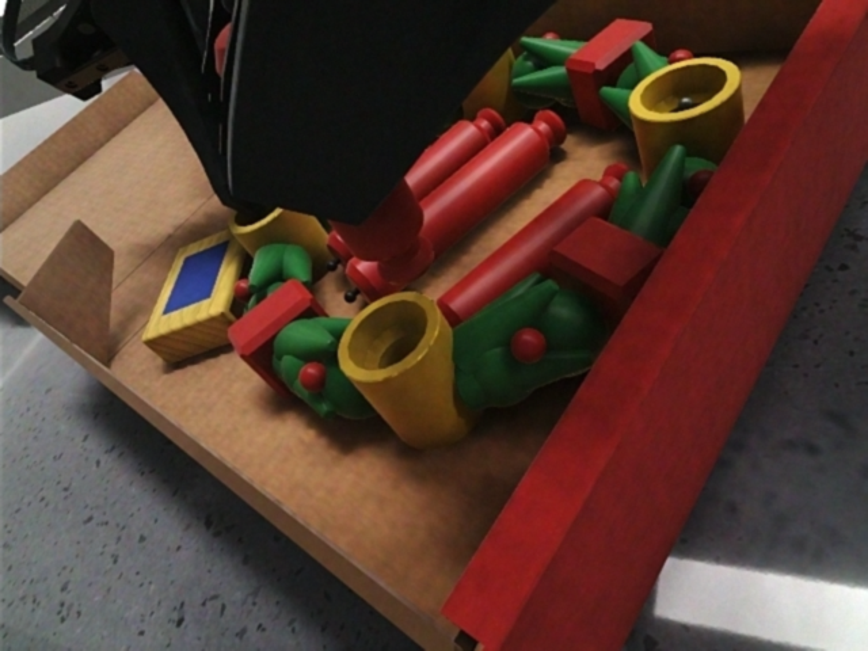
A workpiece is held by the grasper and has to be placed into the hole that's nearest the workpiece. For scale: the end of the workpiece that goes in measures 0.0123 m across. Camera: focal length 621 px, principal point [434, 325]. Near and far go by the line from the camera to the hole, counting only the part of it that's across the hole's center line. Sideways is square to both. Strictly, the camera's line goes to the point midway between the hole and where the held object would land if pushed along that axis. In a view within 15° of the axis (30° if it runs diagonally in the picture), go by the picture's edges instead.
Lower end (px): [409, 264]
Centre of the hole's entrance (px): [386, 334]
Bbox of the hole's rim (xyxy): [348, 300, 426, 370]
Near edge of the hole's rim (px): [402, 360]
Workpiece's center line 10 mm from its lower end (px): [386, 230]
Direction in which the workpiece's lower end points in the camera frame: [0.40, 0.59, 0.70]
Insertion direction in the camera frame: [0.41, 0.63, 0.66]

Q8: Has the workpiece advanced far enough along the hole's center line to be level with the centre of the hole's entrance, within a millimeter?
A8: No
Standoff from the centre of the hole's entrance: 9 mm
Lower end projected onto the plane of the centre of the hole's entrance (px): [427, 294]
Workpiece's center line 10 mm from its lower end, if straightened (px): [386, 228]

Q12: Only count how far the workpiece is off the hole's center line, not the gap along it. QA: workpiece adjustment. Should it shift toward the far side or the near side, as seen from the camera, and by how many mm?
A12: Near side, 3 mm

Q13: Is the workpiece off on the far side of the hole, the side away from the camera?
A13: Yes

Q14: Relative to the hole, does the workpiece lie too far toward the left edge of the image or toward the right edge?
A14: It lies too far toward the right edge.

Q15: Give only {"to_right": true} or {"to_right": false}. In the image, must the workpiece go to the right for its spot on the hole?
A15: {"to_right": false}

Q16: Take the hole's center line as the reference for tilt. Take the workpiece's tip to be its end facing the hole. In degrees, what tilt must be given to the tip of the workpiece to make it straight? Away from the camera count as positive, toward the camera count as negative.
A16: -3°
